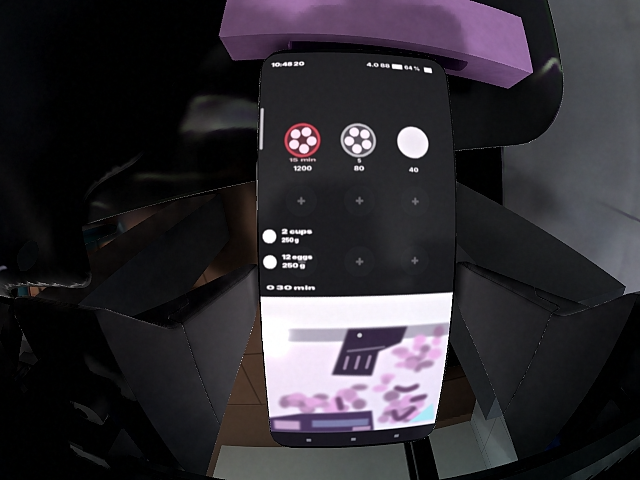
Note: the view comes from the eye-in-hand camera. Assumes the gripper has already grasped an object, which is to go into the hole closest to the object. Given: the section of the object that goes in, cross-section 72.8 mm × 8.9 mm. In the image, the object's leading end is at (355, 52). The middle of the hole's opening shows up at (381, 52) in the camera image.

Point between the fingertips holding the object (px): (355, 277)
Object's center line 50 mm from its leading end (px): (359, 174)
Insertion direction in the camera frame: [0.05, -1.00, -0.07]
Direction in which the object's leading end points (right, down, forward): [-0.01, -1.00, -0.07]
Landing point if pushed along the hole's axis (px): (355, 47)
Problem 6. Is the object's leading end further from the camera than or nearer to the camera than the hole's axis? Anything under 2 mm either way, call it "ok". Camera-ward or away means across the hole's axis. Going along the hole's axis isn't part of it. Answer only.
Nearer
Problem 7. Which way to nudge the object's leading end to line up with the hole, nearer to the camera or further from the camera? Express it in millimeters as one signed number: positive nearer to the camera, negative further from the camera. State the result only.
-3
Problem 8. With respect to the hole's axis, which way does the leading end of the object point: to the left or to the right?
Left
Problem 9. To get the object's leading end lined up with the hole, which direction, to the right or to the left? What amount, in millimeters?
Right, 10 mm
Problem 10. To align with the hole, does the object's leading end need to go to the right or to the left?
Right
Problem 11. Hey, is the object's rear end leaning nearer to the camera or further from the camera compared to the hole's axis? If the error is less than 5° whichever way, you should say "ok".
ok
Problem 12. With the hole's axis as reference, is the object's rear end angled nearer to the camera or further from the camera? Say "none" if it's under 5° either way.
none
